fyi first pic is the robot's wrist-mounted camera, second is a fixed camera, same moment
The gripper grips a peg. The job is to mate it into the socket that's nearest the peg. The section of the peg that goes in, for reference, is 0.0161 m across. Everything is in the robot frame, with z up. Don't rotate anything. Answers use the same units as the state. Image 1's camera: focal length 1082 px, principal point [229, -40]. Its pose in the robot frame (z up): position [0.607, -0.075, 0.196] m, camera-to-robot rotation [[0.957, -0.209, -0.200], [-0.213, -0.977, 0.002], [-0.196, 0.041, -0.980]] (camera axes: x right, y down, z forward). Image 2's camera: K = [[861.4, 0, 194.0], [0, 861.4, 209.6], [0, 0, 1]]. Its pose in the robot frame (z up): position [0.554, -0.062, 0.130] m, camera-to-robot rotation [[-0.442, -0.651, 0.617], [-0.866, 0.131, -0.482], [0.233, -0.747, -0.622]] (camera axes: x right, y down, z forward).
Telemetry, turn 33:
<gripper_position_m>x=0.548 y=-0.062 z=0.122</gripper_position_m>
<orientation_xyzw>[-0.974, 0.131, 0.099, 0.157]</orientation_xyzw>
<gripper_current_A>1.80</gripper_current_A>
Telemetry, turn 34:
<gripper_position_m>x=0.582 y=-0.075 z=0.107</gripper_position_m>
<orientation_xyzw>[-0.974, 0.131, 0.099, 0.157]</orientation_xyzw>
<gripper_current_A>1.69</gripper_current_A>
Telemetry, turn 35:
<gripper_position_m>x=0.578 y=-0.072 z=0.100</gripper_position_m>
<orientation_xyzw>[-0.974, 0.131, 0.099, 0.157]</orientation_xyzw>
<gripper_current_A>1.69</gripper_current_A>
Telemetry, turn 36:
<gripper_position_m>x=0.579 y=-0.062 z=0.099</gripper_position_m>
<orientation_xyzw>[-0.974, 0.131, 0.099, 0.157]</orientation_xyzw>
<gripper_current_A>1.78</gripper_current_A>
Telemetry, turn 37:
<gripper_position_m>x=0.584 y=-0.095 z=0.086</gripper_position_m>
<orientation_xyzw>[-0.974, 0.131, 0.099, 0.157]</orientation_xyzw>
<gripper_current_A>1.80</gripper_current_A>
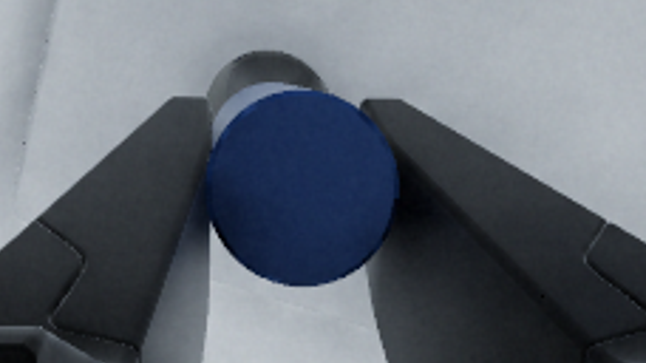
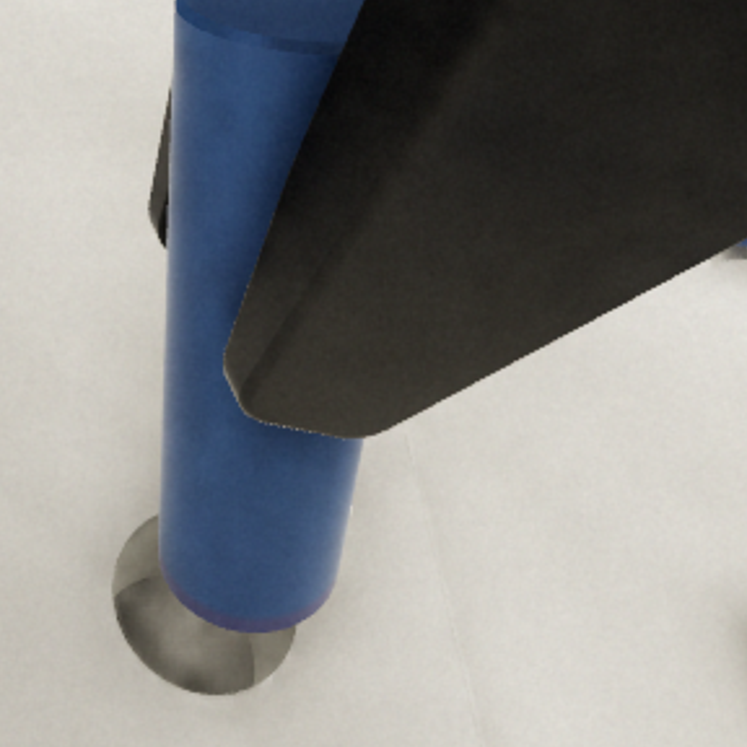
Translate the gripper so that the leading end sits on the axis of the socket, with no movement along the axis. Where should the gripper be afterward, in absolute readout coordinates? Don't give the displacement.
x=0.584 y=-0.092 z=0.086
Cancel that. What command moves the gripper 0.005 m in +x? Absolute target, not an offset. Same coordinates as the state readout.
x=0.589 y=-0.095 z=0.086
